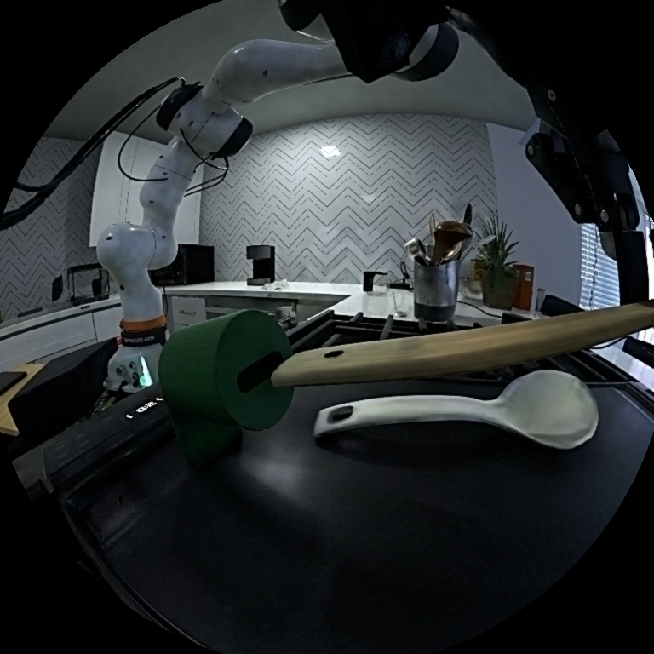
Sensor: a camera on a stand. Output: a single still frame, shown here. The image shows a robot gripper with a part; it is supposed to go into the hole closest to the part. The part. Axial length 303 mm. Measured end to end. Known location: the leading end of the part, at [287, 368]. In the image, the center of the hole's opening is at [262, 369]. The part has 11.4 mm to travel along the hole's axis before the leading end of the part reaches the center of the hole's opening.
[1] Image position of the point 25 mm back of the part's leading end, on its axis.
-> [357, 361]
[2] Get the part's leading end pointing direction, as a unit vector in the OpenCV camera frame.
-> [-0.93, 0.15, 0.35]
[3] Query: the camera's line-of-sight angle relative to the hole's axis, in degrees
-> 48.9
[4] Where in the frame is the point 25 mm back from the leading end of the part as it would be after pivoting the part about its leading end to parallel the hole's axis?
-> [355, 362]
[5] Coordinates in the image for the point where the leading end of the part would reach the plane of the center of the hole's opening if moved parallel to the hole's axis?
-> [262, 369]
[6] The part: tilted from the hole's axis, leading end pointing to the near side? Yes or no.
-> yes
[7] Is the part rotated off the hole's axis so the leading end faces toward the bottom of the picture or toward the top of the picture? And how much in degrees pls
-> 0.8° down
